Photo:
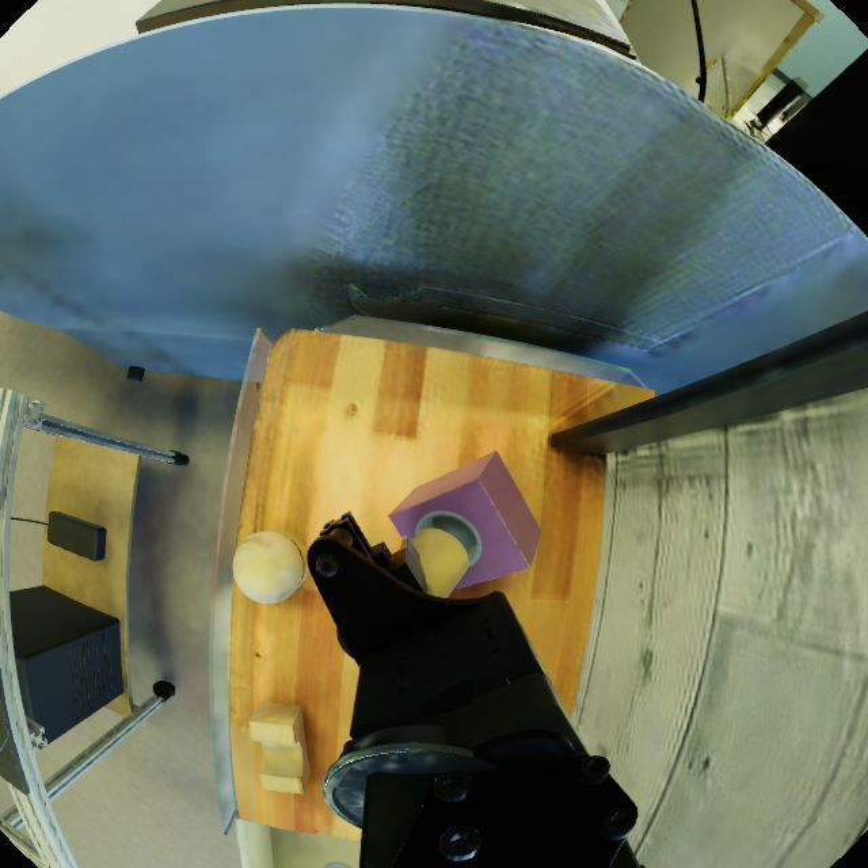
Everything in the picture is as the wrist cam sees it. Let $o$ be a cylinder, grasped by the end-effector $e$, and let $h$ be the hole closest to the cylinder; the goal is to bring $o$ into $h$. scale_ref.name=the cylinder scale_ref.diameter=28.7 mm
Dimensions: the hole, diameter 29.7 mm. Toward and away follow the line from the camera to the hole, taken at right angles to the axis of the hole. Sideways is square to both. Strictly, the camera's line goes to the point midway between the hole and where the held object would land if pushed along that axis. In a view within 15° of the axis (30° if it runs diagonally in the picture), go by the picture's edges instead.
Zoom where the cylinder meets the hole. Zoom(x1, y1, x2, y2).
zoom(380, 480, 520, 620)
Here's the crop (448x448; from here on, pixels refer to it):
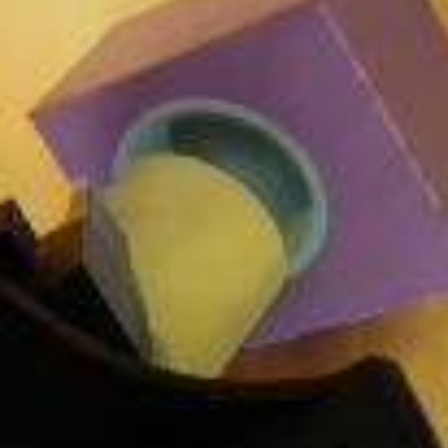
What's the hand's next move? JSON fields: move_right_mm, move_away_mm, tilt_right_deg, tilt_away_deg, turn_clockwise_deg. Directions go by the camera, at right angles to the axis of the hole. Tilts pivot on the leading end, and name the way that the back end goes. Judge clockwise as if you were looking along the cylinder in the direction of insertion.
{"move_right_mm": -0.4, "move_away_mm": -2.3, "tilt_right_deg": 5, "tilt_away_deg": -8, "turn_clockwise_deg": 0}
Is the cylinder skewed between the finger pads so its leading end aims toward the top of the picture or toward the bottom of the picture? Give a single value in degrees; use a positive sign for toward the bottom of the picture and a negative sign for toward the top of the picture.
-1
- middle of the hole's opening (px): [217, 197]
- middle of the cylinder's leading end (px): [197, 234]
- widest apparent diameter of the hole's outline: 198 px
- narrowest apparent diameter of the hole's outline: 153 px
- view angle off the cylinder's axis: 50°
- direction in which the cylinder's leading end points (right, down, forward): [0.49, -0.38, 0.78]
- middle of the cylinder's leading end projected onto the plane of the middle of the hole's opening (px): [213, 208]
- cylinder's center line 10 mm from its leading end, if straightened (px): [171, 273]
